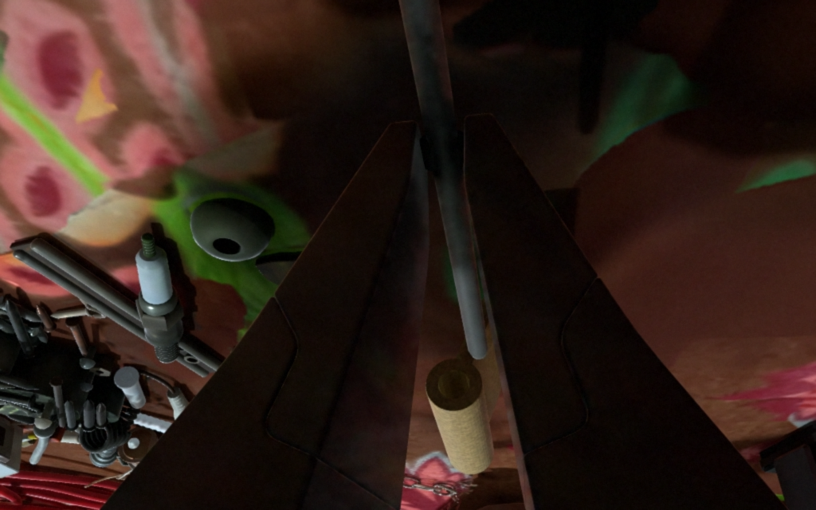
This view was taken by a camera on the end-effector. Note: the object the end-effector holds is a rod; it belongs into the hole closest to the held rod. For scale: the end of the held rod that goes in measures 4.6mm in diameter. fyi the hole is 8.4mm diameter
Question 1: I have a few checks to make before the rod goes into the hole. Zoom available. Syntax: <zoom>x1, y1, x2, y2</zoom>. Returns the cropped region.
<zoom>400, 280, 580, 460</zoom>
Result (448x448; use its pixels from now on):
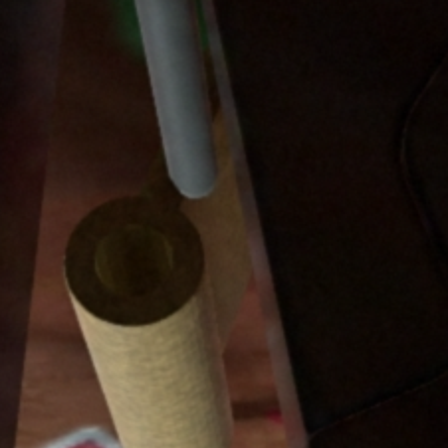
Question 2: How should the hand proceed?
Move the rod 8 mm left and 4 mm to the far side. Then guide it straight in.
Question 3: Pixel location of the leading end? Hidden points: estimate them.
(197, 188)
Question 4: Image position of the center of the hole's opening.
(133, 259)
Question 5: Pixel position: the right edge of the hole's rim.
(172, 251)
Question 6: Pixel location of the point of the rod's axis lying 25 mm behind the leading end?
(173, 49)
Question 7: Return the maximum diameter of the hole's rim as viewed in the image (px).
79 px
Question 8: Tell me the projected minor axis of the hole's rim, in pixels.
72 px
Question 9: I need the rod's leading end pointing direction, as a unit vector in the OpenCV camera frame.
[0.17, 0.57, 0.80]
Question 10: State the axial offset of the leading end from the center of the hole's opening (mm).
21 mm
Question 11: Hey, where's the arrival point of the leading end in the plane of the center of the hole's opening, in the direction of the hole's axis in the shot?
(211, 279)
